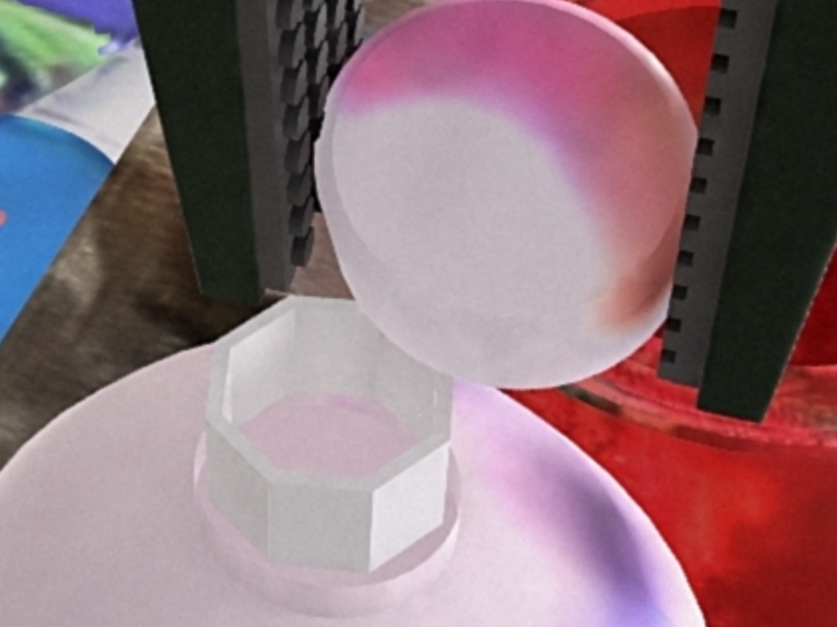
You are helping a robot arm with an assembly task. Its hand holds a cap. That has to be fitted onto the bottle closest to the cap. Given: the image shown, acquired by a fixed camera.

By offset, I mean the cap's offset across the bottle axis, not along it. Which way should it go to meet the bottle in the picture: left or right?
Left

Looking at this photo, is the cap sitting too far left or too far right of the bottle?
It's sitting too far right.

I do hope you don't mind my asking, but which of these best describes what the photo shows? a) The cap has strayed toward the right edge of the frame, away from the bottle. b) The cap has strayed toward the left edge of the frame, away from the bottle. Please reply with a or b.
a

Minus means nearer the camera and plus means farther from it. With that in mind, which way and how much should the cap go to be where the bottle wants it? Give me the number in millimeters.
+2.8 mm

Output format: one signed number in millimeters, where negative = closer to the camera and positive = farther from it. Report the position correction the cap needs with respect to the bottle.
2.8

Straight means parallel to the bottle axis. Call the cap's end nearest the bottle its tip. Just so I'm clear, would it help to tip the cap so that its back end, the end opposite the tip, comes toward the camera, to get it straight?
No

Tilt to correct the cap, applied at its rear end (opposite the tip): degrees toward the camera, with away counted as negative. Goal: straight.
-26°

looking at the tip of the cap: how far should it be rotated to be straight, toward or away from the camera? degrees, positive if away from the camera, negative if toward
-26°

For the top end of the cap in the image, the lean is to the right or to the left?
left

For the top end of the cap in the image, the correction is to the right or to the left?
right

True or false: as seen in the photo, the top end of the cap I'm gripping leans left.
True
